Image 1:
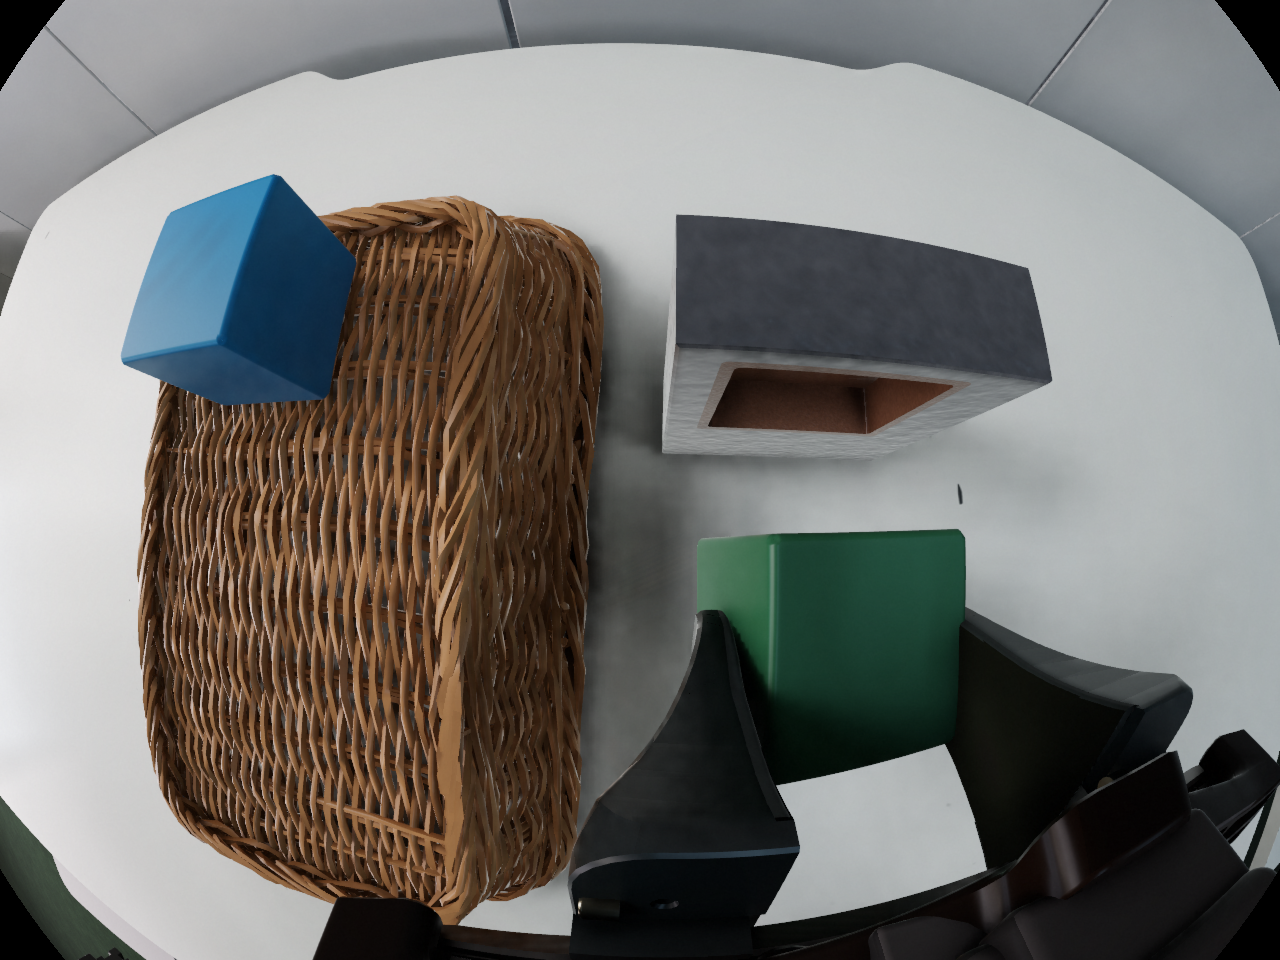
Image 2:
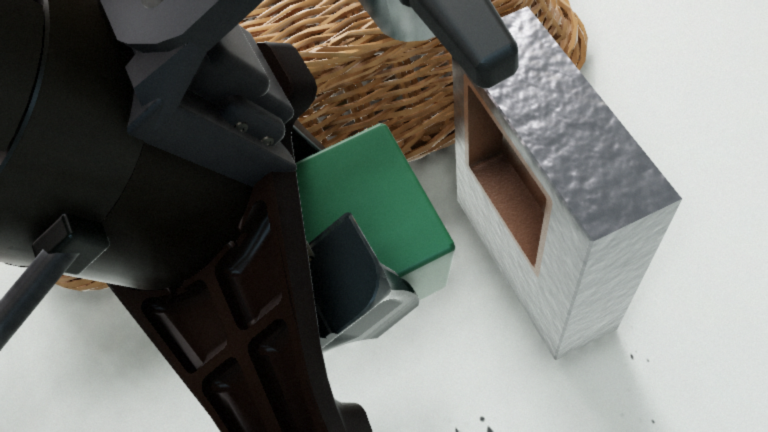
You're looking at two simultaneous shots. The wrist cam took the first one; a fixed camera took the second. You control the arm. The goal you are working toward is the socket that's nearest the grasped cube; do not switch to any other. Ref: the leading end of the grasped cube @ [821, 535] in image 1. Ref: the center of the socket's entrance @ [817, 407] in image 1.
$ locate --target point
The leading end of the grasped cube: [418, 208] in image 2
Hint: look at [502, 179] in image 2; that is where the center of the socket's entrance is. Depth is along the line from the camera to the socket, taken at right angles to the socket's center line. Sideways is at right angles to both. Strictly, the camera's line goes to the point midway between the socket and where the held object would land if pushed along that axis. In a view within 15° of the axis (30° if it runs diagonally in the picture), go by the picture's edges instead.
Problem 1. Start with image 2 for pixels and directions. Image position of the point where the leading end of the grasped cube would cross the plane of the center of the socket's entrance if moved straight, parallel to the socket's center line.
[501, 169]
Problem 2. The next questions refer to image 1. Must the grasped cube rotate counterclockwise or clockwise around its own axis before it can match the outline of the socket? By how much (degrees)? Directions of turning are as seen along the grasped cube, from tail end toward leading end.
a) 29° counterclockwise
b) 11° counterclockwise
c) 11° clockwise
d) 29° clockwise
b
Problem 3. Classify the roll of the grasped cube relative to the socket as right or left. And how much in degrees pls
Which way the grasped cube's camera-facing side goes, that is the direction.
Right, 11°
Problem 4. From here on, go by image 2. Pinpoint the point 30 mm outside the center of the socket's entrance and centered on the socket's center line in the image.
[427, 214]
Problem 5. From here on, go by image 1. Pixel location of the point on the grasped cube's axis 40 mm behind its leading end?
[818, 697]
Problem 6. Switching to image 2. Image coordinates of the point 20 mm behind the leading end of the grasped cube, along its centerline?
[367, 233]
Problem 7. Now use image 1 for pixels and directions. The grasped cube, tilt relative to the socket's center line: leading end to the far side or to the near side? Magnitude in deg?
Near side, 1°
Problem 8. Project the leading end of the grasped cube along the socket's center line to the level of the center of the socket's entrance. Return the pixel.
[819, 402]
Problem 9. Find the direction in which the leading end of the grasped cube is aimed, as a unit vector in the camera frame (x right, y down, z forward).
[0.00, -0.99, 0.13]
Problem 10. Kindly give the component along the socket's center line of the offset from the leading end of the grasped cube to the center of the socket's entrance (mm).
33 mm
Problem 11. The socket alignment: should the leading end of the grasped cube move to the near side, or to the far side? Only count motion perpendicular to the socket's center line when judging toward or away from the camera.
Far side
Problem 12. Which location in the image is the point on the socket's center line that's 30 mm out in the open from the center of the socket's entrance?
[820, 524]
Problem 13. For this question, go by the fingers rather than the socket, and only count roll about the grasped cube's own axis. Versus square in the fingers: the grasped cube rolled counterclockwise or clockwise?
Clockwise
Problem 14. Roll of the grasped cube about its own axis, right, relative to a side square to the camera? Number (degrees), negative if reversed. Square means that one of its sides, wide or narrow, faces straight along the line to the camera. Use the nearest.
30
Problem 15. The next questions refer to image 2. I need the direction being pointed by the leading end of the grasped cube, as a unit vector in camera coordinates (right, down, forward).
[0.89, -0.44, 0.13]
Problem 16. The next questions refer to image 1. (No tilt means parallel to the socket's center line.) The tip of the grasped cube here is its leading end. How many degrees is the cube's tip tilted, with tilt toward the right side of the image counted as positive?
-2°
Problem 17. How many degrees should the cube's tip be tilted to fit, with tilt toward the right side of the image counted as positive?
2°
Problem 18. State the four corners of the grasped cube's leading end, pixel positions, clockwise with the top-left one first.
[695, 538], [770, 533], [967, 528], [851, 535]
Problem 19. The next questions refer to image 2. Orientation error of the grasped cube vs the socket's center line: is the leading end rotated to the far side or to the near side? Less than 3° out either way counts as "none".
none
